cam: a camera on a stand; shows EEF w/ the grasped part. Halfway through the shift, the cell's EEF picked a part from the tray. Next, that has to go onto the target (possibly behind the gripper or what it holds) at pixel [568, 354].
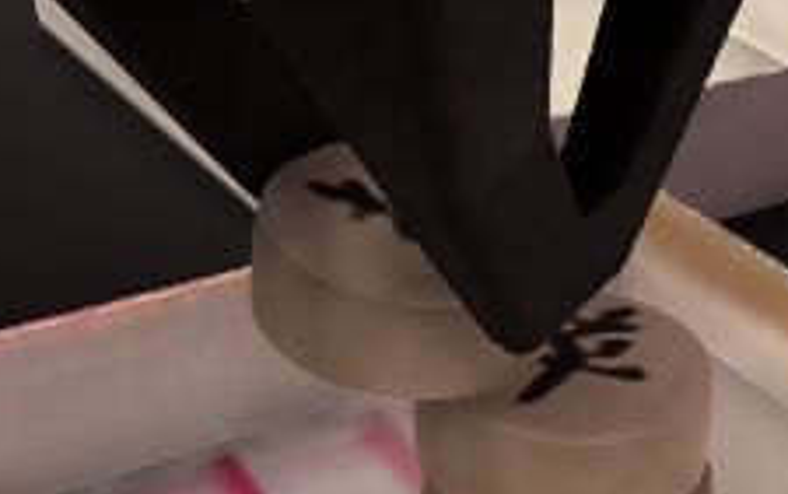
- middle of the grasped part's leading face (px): (403, 312)
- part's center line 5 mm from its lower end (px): (410, 265)
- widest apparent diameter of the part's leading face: 304 px
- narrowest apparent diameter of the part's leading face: 171 px
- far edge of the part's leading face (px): (414, 233)
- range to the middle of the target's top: 16.3 cm
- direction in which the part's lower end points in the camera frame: [-0.21, 0.84, 0.49]
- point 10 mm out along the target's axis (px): (576, 255)
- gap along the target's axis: 2.2 mm
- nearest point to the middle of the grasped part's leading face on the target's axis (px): (570, 332)
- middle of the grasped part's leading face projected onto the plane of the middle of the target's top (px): (403, 334)
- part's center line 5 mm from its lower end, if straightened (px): (405, 262)
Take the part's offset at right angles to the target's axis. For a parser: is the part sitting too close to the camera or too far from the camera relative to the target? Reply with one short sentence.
It is too far from the camera.
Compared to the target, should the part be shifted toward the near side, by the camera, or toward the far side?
Toward the near side, 2.2 mm.
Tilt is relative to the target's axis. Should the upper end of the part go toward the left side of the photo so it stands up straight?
Yes
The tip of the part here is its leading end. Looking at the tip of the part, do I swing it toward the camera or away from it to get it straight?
Toward
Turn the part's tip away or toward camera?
toward
